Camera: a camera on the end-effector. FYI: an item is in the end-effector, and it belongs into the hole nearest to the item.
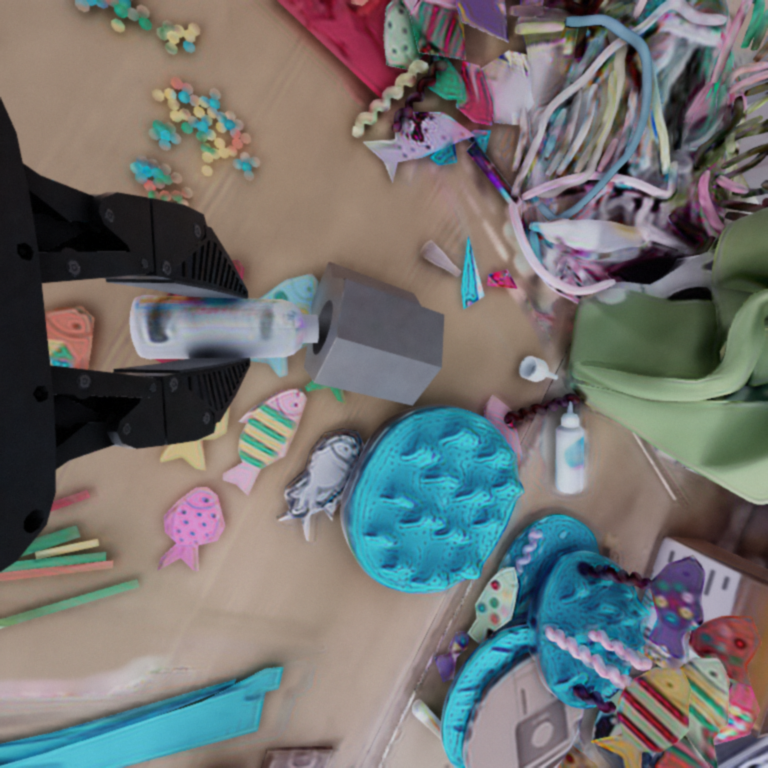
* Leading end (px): [316, 328]
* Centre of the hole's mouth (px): [322, 327]
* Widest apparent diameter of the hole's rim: 56 px
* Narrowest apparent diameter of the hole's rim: 14 px
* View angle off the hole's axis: 76°
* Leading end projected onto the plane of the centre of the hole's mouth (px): [322, 330]
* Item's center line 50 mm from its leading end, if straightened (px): [221, 301]
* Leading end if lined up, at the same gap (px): [316, 325]
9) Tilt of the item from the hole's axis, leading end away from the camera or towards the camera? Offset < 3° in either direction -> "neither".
Towards
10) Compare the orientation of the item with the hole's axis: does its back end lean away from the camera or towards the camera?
Away
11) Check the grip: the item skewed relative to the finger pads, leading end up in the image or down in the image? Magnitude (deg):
Up, 1°
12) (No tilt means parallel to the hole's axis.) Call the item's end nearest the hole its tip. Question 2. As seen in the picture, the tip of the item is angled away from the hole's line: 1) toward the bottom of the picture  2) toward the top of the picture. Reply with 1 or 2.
2
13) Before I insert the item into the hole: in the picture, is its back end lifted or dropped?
Dropped
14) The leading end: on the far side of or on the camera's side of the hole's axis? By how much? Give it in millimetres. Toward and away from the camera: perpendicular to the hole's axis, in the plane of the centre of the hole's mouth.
Can't tell exactly from this view: somewhere between 9 mm to the camera's side and 1 mm to the far side. A closer look or another angle would help.
